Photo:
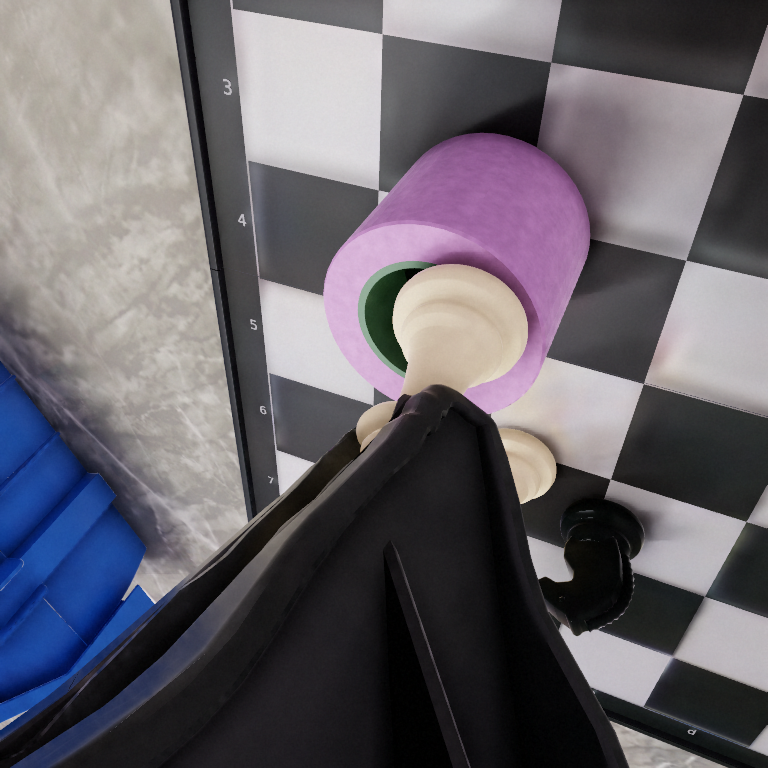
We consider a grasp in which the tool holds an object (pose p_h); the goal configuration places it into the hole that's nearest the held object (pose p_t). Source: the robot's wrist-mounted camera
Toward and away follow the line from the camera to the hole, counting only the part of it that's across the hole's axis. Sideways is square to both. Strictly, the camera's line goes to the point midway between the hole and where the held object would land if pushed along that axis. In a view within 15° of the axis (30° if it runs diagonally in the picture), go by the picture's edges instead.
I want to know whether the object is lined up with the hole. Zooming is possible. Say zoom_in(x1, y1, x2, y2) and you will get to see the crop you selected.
zoom_in(240, 90, 580, 430)
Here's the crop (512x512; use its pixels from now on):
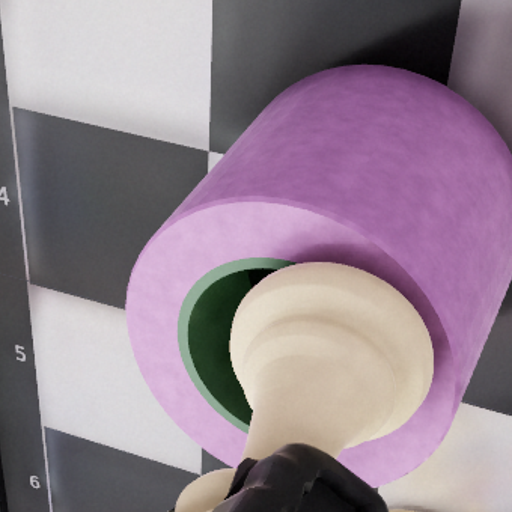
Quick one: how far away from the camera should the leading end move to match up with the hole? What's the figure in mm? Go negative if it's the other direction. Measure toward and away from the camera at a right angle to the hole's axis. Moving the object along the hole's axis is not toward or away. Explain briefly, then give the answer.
Leading end at (334, 344), hole at (283, 359)
Gap along the axis ≈ 1.7 mm
Pushed straight in, it lands at (339, 336)
Its miss has a component of 48.2 px toward the camera
Scale that way ≈ 6.08 px/mm
Offset = 48.2 / 6.08 = 7.9 mm
Answer: 7.9
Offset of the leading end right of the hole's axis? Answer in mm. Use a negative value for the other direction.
4.6
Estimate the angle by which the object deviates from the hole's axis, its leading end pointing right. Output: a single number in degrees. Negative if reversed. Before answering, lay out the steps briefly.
Leading end at (334, 344)
10 mm back along its center line: (312, 395)
If it were straight, that would be at (307, 391)
The difference has a component of 6.6 px right
At about 8.54 px/mm, that's 6.6 / 8.54 = 0.8 mm
Its tail end leans asin(0.8 / 10) = 5° that way, so its leading end points left
Answer: -5
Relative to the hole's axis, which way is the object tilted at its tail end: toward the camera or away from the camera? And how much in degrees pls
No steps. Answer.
Away, 1°
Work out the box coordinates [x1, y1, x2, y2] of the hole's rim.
[187, 268, 384, 442]
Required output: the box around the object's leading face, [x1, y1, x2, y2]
[238, 258, 435, 421]
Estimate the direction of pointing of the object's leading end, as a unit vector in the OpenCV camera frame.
[0.33, -0.66, 0.68]
